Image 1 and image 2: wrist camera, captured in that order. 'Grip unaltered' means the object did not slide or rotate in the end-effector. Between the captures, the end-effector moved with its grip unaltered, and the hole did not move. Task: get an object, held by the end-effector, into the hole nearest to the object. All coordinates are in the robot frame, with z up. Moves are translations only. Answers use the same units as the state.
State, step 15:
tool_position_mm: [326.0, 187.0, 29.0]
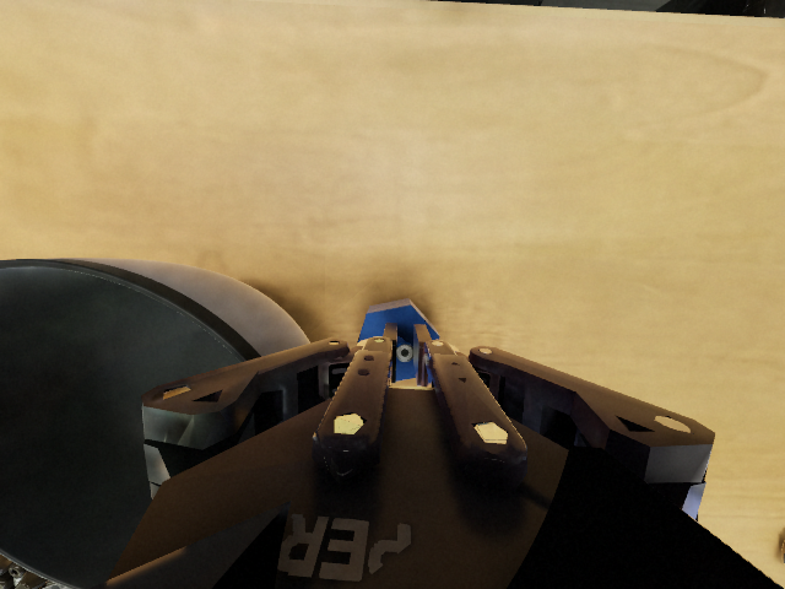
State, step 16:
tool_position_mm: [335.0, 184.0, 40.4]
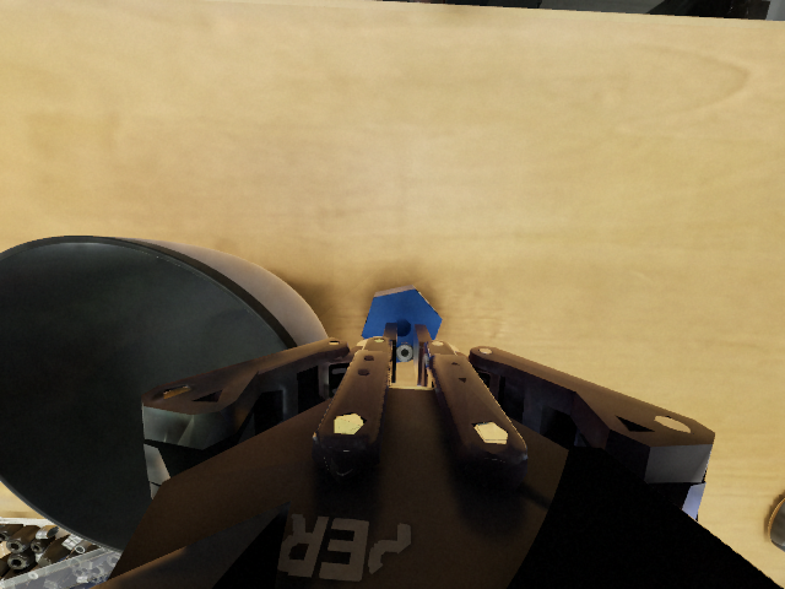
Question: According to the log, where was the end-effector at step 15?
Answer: [326.0, 187.0, 29.0]
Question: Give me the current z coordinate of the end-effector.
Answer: 40.4 mm
